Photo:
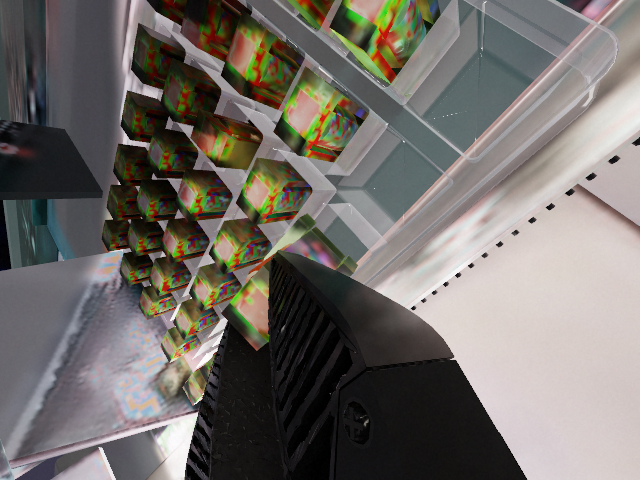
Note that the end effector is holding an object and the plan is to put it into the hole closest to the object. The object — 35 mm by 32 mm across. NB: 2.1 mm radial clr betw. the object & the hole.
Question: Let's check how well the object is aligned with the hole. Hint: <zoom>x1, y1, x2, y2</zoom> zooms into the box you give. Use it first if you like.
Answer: <zoom>190, 130, 450, 390</zoom>
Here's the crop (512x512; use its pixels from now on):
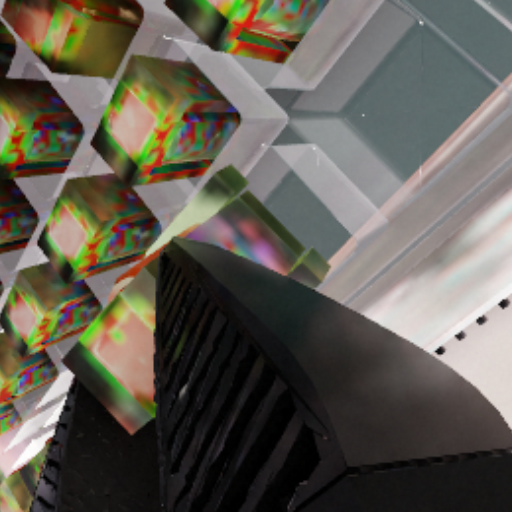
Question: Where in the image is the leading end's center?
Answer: (248, 245)
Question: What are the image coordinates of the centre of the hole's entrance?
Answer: (267, 238)
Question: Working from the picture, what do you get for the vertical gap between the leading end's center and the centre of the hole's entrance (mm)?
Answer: 11 mm
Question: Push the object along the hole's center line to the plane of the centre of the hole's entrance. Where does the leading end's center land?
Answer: (268, 237)
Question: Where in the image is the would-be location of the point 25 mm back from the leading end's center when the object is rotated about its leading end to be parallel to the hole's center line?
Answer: (188, 269)
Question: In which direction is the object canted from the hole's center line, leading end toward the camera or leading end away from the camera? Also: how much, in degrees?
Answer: away, 6°
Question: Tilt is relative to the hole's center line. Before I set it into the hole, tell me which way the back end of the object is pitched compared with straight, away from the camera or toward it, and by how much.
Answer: Toward the camera by 6°
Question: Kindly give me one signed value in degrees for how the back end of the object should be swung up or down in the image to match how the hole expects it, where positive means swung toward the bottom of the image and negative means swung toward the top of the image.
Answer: -12°
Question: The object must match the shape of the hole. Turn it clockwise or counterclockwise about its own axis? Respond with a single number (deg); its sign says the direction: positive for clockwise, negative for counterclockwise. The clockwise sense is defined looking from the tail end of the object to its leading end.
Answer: -4
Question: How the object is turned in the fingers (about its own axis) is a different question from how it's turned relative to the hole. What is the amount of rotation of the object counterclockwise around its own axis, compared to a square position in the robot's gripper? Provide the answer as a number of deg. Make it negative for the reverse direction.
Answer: -5
